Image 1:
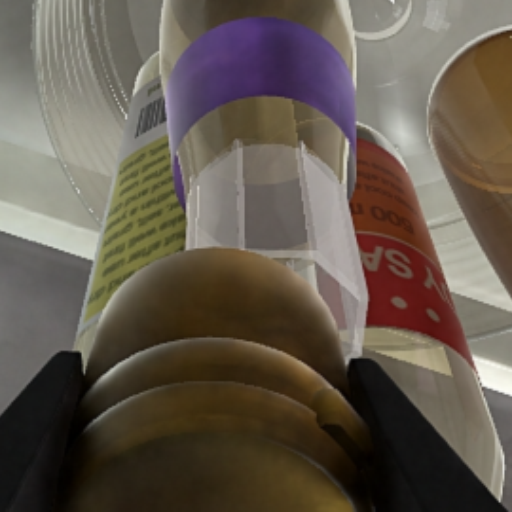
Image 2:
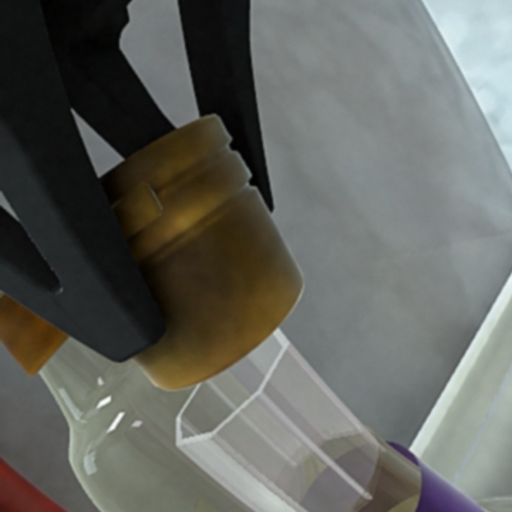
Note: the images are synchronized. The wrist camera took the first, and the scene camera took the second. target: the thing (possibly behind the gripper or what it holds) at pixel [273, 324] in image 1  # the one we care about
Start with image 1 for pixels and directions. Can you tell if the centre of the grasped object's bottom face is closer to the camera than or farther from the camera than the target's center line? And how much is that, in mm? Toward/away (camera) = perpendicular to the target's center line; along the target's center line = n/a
Closer, 1.0 mm
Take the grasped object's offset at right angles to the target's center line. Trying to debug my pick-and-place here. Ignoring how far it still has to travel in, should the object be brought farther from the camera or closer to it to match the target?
Farther
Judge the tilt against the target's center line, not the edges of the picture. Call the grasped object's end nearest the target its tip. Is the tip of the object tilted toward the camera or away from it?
away
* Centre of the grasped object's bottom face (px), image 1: x=217, y=353
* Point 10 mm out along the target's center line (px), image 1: x=276, y=377
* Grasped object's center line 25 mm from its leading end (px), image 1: x=212, y=496
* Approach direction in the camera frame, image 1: [0.03, -0.42, 0.91]
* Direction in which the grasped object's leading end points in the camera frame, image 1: [0.03, -0.29, 0.96]
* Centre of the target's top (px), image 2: x=227, y=383
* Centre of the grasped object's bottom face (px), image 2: x=225, y=325
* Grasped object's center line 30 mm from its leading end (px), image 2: x=137, y=180
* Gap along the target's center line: 6.7 mm
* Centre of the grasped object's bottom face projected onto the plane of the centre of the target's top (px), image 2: x=248, y=352
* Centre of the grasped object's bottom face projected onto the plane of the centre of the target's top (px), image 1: x=218, y=319
